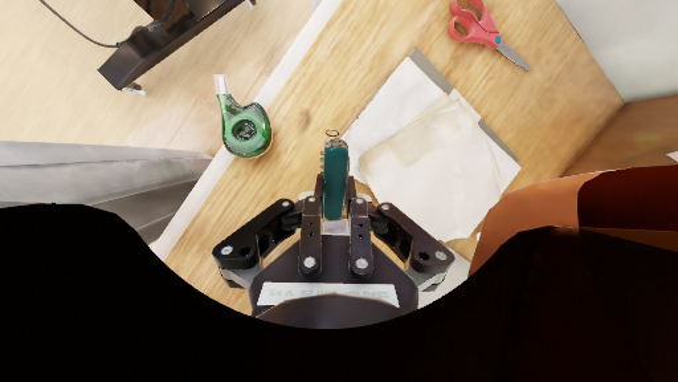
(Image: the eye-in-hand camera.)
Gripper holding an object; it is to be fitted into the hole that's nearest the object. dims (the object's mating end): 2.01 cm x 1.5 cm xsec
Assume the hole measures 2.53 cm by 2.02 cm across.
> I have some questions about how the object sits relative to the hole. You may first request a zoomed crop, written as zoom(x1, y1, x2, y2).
zoom(260, 130, 400, 270)
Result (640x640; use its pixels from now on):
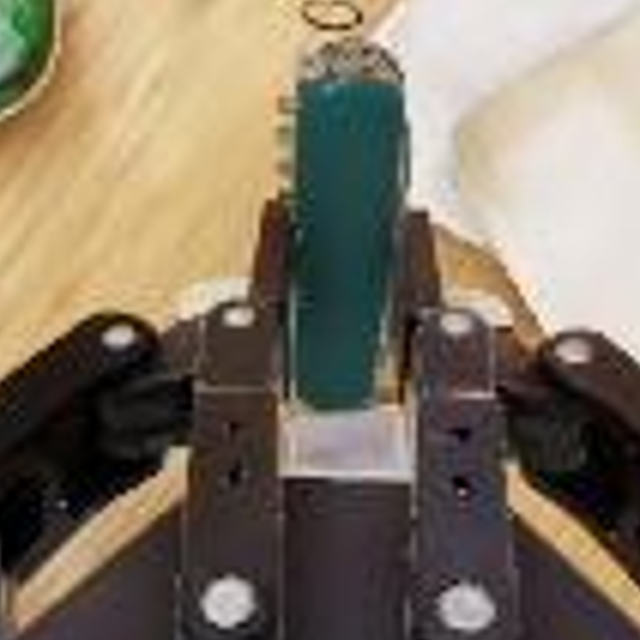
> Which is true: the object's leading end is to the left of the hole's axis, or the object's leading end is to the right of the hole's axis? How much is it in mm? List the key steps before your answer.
Leading end at (333, 392), hole at (350, 450)
Gap along the axis ≈ 6.1 mm
Pushed straight in, it lands at (333, 408)
Its miss has a component of 17.2 px to the left
Scale that way ≈ 4.21 px/mm
Offset = 17.2 / 4.21 = 4.1 mm
So: 4.1 mm left
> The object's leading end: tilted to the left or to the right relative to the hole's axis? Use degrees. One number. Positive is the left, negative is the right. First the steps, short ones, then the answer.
Leading end at (333, 392)
50 mm back along its center line: (340, 235)
If it were straight, that would be at (333, 235)
The difference has a component of 6.4 px to the right
At about 4.98 px/mm, that's 6.4 / 4.98 = 1.3 mm
Its tail end leans asin(1.3 / 50) = 1° that way, so its leading end points to the left
So: +1
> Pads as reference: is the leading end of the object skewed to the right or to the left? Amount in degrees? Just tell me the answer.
0°
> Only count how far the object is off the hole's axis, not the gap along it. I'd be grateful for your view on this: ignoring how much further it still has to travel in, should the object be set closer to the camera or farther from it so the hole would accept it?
closer
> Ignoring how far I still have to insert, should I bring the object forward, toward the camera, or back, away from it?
I should bring it forward.
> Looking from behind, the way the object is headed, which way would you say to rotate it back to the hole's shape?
Counterclockwise.
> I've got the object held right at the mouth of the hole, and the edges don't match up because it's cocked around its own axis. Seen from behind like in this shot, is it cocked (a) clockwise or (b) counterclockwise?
a
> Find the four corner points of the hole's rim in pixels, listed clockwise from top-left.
(290, 424), (393, 408), (412, 478), (303, 495)
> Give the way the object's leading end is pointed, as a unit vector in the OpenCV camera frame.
[-0.05, 0.72, 0.70]
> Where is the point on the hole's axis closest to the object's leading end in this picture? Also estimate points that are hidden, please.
(350, 434)
